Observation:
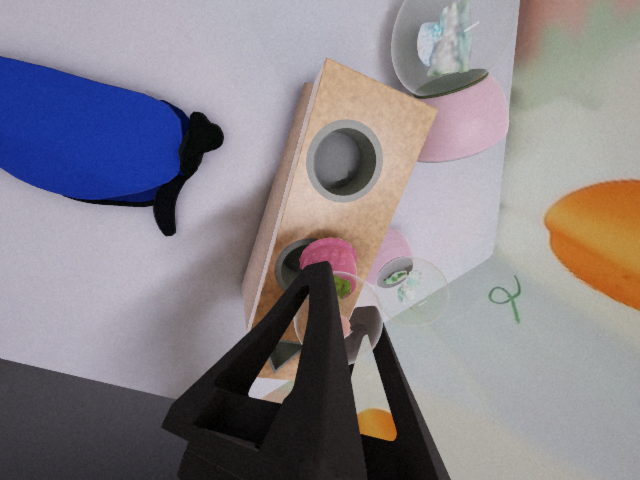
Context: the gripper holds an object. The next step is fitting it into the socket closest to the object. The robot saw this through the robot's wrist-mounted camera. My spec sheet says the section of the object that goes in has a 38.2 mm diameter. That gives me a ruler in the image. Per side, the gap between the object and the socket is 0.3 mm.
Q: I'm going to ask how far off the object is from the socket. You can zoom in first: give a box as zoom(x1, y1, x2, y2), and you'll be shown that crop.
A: zoom(260, 170, 400, 310)
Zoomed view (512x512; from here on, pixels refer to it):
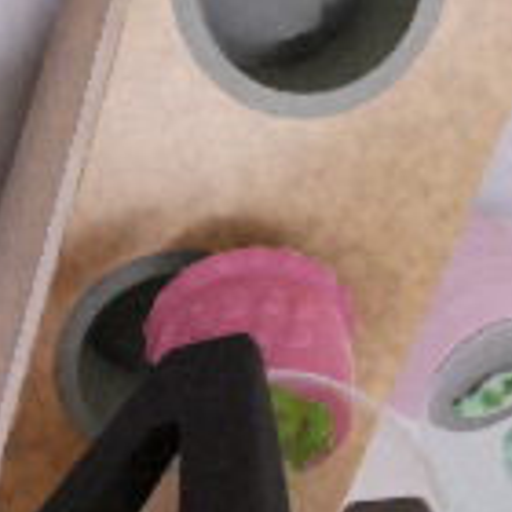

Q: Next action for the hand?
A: Swing the object's back end 8 degrees right and 16 degrees towards the camera, pivoting on its leading end. Move the object 15 mm left and 8 mm away from the camera. Then guide it straight in.

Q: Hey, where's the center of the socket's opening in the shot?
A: [180, 366]

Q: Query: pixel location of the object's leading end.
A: [249, 324]

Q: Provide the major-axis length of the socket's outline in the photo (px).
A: 204

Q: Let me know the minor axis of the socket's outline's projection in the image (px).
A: 179

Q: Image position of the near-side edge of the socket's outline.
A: [148, 277]

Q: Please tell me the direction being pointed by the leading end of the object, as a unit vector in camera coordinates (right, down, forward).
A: [-0.09, -0.62, 0.78]

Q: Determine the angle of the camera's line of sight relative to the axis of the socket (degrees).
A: 29

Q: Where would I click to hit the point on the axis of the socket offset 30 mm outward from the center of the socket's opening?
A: [201, 456]

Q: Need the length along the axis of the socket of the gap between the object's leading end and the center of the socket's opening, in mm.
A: 7

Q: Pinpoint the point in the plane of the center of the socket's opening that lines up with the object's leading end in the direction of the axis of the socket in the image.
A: [241, 308]

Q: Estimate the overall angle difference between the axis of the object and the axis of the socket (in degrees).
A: 18

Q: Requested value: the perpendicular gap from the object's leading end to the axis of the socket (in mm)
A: 16
